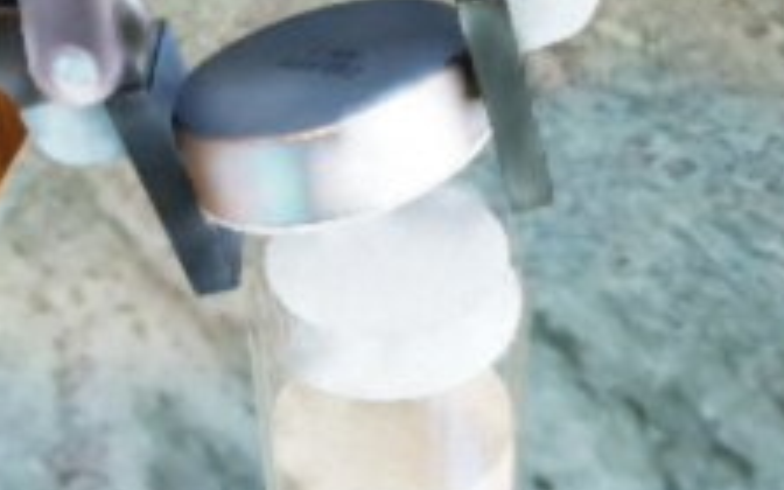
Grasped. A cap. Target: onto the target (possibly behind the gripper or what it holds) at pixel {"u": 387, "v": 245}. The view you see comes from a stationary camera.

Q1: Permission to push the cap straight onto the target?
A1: No. Tilt the cap's top 12.7° right and 8.5° closer to the camera, pivoting on its leading end. Shift the cap 5.6 mm right and 5.8 mm closer to the camera. Then guide it straight on.
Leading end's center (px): (344, 147)
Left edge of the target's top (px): (252, 253)
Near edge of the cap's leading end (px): (340, 228)
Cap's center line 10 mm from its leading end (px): (326, 88)
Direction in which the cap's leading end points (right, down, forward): [0.23, 0.87, 0.43]
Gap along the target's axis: 14.4 mm
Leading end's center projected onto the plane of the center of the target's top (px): (349, 223)
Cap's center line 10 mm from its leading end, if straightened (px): (341, 91)
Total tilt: 15.3°
